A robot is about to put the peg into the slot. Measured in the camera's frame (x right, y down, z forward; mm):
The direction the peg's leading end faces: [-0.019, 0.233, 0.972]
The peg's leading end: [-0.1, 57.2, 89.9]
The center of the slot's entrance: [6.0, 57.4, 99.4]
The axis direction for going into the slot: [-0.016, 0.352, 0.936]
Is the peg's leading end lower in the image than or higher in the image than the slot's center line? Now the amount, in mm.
3 mm lower

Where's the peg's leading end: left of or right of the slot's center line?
Left

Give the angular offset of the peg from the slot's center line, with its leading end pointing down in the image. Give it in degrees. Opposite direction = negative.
-7.1
